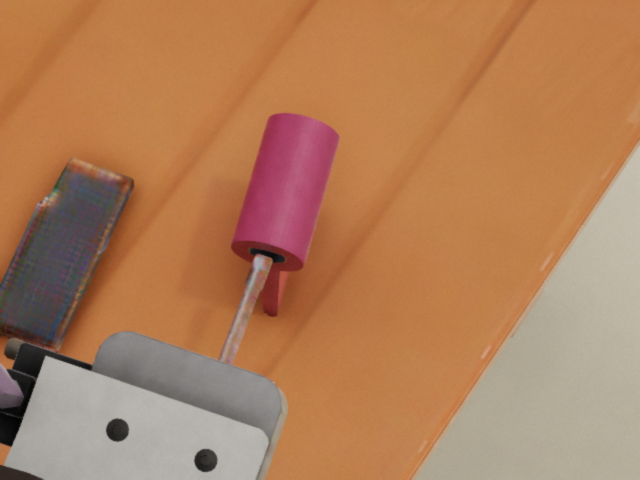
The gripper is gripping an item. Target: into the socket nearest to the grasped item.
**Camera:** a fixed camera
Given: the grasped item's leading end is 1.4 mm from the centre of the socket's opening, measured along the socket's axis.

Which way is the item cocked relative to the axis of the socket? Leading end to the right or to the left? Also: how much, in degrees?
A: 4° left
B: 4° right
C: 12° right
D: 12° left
B

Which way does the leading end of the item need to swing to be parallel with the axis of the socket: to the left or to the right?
Left

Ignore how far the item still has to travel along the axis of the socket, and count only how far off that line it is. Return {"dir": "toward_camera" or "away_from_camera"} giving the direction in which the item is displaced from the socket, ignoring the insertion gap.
{"dir": "toward_camera"}

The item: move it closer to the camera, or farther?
Farther

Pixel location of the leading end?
(264, 256)

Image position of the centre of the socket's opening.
(267, 256)

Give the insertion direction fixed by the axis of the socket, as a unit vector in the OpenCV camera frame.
[0.25, -0.91, 0.33]

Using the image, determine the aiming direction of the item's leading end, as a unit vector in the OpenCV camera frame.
[0.33, -0.89, 0.33]

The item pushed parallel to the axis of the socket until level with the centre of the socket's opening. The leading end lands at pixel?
(265, 251)

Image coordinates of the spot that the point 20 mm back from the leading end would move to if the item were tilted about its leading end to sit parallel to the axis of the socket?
(245, 322)
